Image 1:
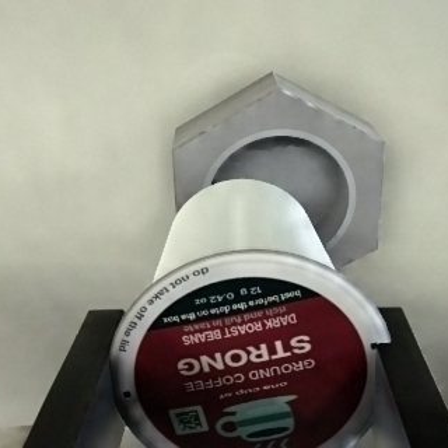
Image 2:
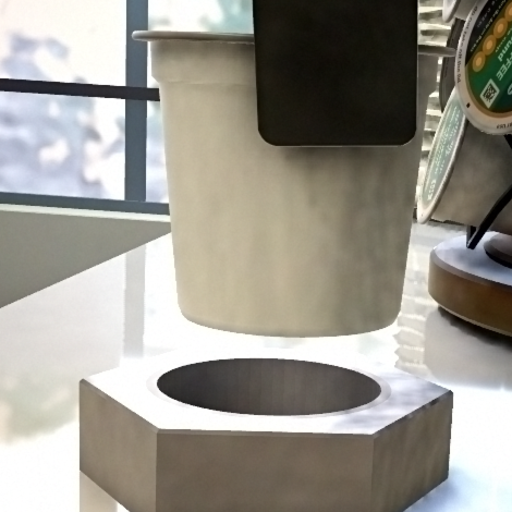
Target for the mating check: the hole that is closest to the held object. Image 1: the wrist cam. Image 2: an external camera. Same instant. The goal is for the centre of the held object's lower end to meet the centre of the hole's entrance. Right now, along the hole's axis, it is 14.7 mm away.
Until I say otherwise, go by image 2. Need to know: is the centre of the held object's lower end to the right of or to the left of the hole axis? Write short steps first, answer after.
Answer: Leading end at (289, 316), hole at (270, 384)
Gap along the axis ≈ 14.7 mm
Pushed straight in, it lands at (286, 401)
Its miss has a component of 16.7 px to the right
Scale that way ≈ 5.81 px/mm
Offset = 16.7 / 5.81 = 2.9 mm
Answer: right

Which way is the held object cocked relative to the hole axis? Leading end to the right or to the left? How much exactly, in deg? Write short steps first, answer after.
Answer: Leading end at (289, 316)
20 mm back along its center line: (292, 196)
If it were straight, that would be at (294, 196)
The difference has a component of 1.7 px to the left
At about 6.19 px/mm, that's 1.7 / 6.19 = 0.3 mm
Its rear end leans asin(0.3 / 20) = 1° that way, so its leading end points to the right
Answer: right, 1°

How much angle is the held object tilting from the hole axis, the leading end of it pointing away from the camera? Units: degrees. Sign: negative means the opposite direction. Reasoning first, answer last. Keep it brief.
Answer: Leading end at (289, 316)
20 mm back along its center line: (292, 196)
If it were straight, that would be at (294, 196)
The difference has a component of 0.0 px nearer to the camera
At about 0.61 px/mm, that's 0.0 / 0.61 = 0.0 mm
Its rear end leans asin(0.0 / 20) = 0° that way
Answer: 0

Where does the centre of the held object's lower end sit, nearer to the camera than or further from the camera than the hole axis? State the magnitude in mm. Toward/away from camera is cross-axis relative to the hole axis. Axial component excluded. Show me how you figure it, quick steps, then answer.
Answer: Image 2: leading end at (289, 316), hole at (270, 384)
Image 1: leading end at (240, 241), hole at (278, 202)
Let g be the gap along the axis, d the offset away from image 2's camera, and s the offset to the right in image 2
s ≈ 2.9 mm
In image 2 it looks 11.3 mm out along the axis: 0.97 g + 0.26 d = 11.3
In image 1 it looks -11.6 mm across the axis (right is positive): 0.98 d - 0.21 s = -11.6
Solving: g = 14.7 mm, d = -11.2 mm
Answer: nearer, 11.2 mm
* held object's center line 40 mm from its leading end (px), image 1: (250, 358)
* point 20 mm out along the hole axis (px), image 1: (287, 241)
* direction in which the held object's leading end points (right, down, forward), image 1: [0.01, -0.31, 0.95]
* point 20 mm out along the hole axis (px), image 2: (274, 273)
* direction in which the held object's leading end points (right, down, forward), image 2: [-0.05, 0.98, 0.21]
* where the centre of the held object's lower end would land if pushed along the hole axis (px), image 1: (238, 212)
